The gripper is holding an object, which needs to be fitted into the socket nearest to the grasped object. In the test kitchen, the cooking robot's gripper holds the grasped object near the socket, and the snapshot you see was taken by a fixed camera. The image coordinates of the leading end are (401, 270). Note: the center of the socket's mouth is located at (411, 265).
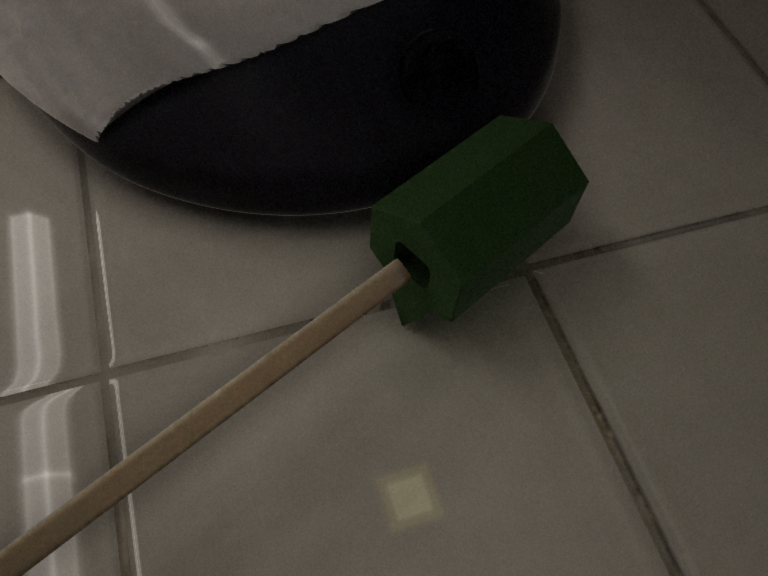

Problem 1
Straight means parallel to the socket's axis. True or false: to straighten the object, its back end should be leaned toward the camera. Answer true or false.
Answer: false

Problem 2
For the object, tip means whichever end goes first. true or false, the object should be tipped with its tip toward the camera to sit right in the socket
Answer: true

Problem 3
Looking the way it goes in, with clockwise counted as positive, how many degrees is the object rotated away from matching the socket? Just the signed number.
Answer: +26

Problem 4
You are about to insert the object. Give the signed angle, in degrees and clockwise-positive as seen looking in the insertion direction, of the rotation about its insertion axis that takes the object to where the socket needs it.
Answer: -26°

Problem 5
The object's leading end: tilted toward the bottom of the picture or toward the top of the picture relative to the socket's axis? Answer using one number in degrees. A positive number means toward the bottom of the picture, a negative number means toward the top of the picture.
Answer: 1

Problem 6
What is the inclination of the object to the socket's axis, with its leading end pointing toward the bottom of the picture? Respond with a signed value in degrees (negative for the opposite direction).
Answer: 1

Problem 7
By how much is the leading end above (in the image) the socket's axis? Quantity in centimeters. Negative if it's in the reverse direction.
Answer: 0.05

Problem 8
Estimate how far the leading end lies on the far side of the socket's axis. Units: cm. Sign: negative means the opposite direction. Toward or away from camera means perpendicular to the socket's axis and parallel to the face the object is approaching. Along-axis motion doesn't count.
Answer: -0.30

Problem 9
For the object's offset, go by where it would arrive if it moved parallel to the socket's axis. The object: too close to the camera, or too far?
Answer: Too close
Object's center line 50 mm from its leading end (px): (205, 417)
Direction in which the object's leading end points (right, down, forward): [0.73, -0.55, 0.41]
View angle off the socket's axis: 65 deg
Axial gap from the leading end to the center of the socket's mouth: 0.39 cm
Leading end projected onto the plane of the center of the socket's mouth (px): (415, 260)
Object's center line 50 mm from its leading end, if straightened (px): (207, 421)
